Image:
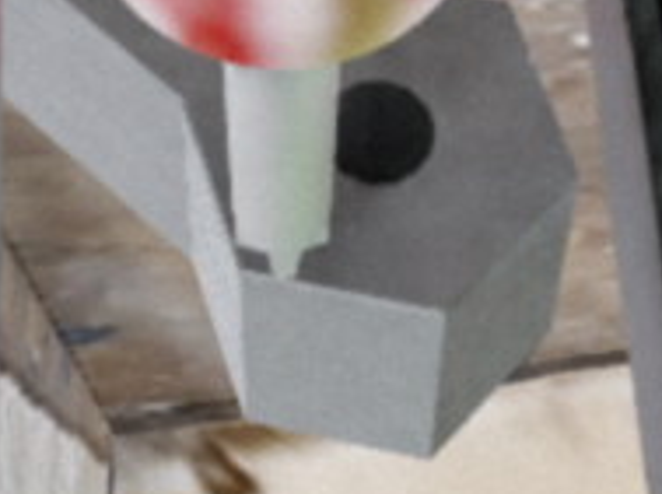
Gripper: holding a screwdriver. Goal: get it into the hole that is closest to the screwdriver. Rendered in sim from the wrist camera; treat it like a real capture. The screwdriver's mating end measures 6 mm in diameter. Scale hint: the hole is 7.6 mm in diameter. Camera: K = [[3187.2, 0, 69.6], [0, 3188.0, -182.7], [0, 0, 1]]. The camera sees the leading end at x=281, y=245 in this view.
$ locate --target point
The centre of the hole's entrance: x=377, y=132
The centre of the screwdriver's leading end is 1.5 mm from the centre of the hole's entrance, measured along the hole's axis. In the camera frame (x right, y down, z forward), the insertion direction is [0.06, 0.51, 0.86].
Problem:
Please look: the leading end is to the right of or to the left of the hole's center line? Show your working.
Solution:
Leading end at x=281, y=245, hole at x=377, y=132
Gap along the axis ≈ 1.5 mm
Pushed straight in, it lands at x=282, y=254
Its miss has a component of 92.8 px to the left
Scale that way ≈ 15.33 px/mm
Offset = 92.8 / 15.33 = 6.1 mm
Final answer: left
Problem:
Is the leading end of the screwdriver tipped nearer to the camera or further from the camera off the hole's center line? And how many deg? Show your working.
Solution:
Leading end at x=281, y=245
30 mm back along its center line: x=282, y=128
If it were straight, that would be at x=279, y=36
The difference has a component of 88.6 px nearer to the camera
At about 16.14 px/mm, that's 88.6 / 16.14 = 5.5 mm
Its rear end leans asin(5.5 / 30) = 11° that way, so its leading end points further from the camera
Final answer: further, 11°
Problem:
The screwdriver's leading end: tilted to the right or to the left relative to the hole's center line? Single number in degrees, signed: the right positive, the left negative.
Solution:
-1
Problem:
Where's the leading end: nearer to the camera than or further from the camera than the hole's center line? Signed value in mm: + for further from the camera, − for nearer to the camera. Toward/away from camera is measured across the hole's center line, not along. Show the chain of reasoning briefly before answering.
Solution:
Leading end at x=281, y=245, hole at x=377, y=132
Gap along the axis ≈ 1.5 mm
Pushed straight in, it lands at x=282, y=254
Its miss has a component of 125.5 px nearer to the camera
Scale that way ≈ 14.07 px/mm
Offset = 125.5 / 14.07 = 8.9 mm
Final answer: -8.9
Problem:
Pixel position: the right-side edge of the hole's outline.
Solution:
x=435, y=133
